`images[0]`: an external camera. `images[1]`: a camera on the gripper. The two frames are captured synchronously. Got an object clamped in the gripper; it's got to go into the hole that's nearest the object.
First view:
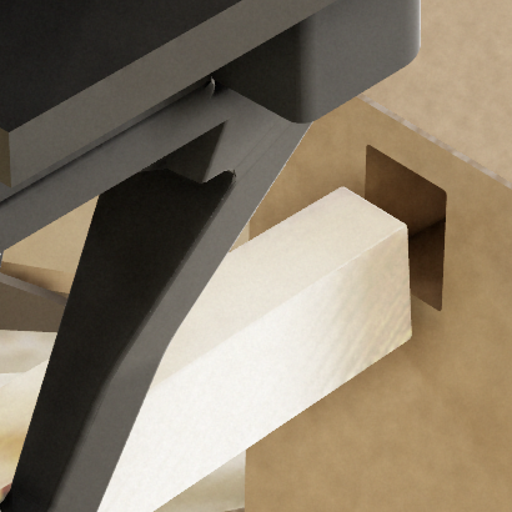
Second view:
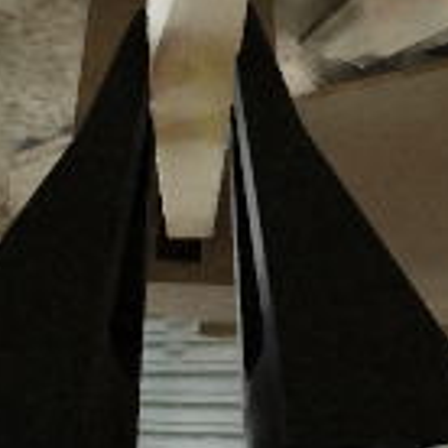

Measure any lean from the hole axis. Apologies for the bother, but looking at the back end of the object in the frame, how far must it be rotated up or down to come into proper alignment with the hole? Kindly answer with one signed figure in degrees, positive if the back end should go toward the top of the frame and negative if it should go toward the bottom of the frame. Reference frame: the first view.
+2°

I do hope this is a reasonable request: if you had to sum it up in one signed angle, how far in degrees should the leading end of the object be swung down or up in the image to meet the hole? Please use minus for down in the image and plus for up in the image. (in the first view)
-2°

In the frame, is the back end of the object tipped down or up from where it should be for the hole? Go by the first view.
down

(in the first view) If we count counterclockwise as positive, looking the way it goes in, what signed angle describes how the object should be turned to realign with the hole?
-3°

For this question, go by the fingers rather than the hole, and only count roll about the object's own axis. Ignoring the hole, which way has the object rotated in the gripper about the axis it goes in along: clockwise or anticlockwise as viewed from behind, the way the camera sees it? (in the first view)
anticlockwise

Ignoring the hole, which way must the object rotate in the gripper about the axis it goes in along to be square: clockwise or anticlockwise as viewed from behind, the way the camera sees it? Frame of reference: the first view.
clockwise

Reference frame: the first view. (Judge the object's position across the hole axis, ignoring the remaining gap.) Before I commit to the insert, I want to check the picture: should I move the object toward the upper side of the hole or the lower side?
Move it toward the upper side in the picture.

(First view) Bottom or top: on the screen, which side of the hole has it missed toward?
bottom

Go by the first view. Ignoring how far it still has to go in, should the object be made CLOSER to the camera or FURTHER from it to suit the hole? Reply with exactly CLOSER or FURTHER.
CLOSER

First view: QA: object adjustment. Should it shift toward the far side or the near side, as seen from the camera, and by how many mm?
Near side, 5.0 mm
